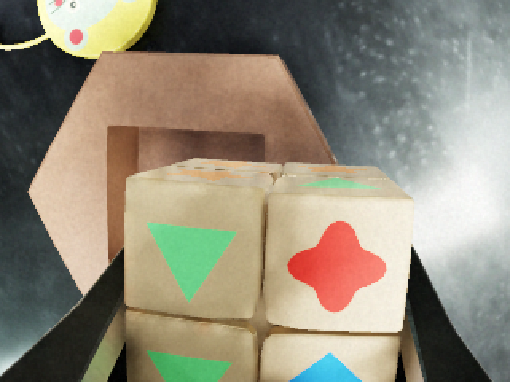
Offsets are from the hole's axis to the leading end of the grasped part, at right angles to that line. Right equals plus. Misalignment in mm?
33.2 mm
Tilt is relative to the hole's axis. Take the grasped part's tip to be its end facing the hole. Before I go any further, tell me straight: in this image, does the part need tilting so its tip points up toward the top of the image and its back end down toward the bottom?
Yes
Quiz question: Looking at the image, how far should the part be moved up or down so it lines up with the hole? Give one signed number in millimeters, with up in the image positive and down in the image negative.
+4.8 mm
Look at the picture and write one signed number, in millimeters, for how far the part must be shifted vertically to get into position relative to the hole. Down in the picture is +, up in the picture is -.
-4.8 mm
